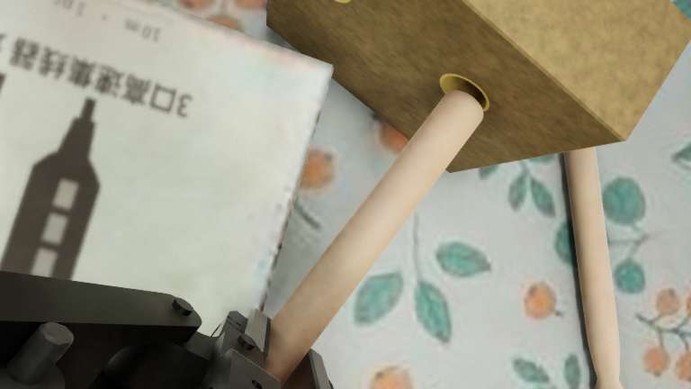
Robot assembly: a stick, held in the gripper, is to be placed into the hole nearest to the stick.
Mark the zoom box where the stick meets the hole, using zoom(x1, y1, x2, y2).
zoom(370, 30, 560, 220)
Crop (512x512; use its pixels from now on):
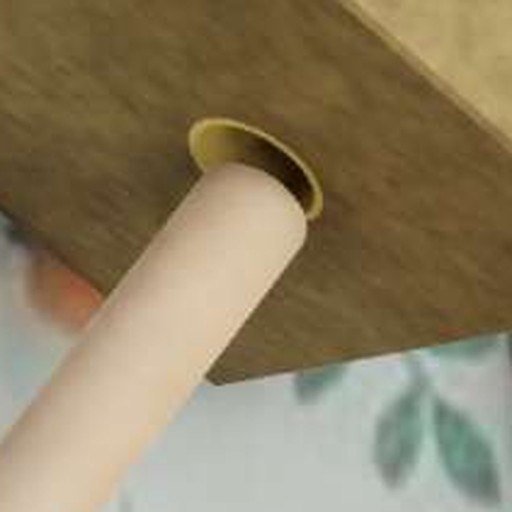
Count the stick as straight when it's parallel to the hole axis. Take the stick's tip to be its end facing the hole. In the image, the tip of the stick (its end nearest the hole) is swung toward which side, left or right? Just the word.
right
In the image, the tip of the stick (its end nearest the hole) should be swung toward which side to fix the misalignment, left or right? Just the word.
left
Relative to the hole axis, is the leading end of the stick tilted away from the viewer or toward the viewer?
Toward
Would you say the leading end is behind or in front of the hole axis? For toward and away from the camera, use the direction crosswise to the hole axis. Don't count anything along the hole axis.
In front
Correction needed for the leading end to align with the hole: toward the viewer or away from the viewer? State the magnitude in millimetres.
Away, 2 mm
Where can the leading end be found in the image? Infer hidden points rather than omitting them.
(269, 187)
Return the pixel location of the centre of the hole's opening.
(254, 172)
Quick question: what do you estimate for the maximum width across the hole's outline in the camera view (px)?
135 px
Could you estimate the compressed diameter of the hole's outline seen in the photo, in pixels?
64 px
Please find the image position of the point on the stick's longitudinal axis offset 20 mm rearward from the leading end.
(181, 303)
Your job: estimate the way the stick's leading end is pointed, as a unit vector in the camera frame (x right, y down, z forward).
[0.61, -0.79, 0.09]
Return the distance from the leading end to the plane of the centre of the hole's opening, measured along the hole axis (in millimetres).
2 mm
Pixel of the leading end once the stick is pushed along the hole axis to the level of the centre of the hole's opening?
(276, 177)
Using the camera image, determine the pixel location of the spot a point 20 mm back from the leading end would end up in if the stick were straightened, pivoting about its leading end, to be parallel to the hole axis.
(186, 304)
